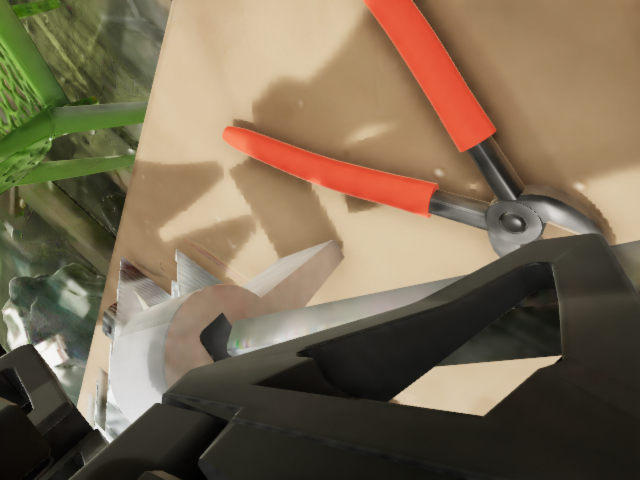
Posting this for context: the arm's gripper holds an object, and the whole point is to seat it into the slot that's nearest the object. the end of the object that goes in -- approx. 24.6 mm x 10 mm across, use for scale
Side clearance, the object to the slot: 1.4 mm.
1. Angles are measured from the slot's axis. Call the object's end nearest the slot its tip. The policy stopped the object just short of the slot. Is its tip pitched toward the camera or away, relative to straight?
Its tip is pitched toward the camera.
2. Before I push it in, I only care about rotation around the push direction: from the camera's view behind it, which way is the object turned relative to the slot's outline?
Counterclockwise
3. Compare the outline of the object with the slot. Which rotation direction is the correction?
Clockwise
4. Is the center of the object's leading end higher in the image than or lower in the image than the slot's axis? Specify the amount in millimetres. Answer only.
0.1 mm lower
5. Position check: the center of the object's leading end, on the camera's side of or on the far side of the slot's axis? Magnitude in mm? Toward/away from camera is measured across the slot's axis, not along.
0.4 mm to the far side
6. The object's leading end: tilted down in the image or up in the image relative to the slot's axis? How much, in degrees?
1° up
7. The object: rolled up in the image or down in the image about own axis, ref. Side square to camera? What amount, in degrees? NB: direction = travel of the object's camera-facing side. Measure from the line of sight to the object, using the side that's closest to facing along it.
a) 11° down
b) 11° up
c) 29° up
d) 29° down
c
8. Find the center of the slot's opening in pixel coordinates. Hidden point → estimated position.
[232, 356]
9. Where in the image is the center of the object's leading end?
[255, 353]
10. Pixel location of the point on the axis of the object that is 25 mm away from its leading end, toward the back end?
[317, 344]
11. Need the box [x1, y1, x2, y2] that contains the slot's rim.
[196, 312, 264, 402]
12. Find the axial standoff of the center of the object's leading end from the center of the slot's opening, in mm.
12.2
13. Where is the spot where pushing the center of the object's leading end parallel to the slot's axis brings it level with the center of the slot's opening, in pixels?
[233, 357]
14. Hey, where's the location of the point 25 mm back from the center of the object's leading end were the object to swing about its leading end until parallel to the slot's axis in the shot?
[310, 343]
